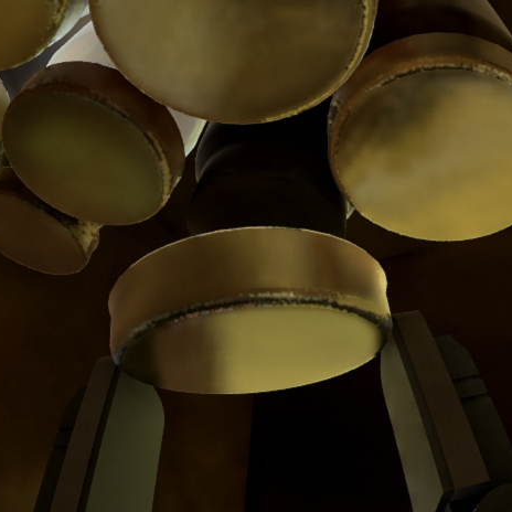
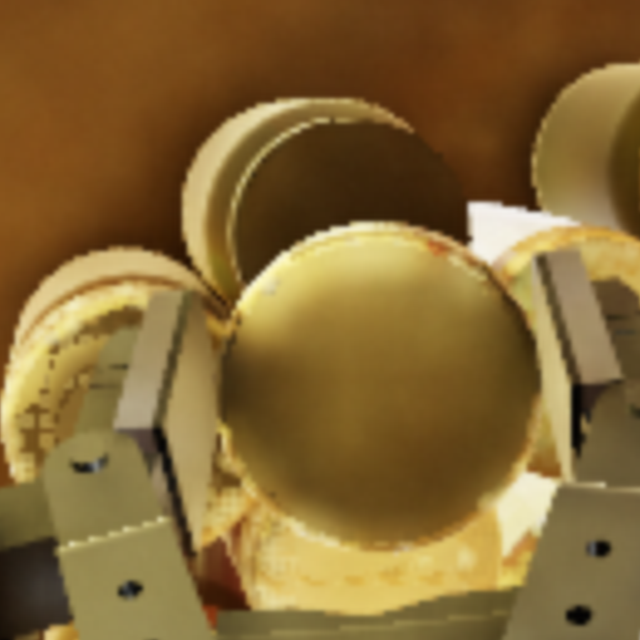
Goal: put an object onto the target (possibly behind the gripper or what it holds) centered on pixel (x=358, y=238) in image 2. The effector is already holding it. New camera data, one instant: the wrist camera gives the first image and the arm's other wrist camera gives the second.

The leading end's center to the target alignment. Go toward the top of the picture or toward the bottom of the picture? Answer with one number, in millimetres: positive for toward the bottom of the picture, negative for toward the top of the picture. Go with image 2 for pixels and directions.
-20.0

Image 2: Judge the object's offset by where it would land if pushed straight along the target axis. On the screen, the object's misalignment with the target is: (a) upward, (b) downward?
(b) downward

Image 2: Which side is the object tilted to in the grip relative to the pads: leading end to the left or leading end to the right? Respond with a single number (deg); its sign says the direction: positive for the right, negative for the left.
0

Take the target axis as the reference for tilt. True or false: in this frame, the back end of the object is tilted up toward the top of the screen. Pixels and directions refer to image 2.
True

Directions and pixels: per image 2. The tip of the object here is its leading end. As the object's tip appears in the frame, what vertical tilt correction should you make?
Tip tilted up

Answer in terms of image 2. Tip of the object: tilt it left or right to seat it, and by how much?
Left by 16°

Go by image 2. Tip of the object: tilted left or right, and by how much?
Right by 16°
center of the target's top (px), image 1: (263, 236)
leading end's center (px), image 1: (248, 307)
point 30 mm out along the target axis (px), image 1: (239, 337)
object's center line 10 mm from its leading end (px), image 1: (253, 358)
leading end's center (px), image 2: (379, 385)
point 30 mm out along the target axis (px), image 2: (402, 257)
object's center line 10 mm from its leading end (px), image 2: (377, 395)
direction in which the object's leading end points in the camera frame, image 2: [0.06, 0.05, 1.00]
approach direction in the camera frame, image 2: [-0.22, -0.03, 0.98]
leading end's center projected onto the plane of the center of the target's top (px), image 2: (335, 348)
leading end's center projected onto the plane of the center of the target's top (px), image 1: (277, 184)
